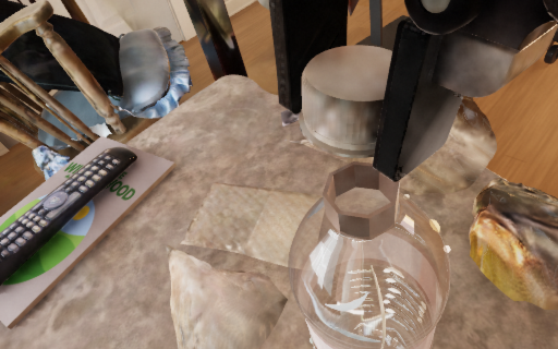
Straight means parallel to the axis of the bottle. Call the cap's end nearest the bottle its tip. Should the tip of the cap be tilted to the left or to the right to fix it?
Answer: The tip should be tilted to the right.

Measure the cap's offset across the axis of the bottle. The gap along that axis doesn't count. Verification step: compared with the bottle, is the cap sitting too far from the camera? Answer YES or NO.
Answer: YES

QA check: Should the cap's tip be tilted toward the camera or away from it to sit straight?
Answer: The tip should be tilted 2° away from the camera.

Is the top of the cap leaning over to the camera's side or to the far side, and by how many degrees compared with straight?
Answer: To the far side, 2 degrees.

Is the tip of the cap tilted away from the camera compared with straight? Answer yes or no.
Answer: no
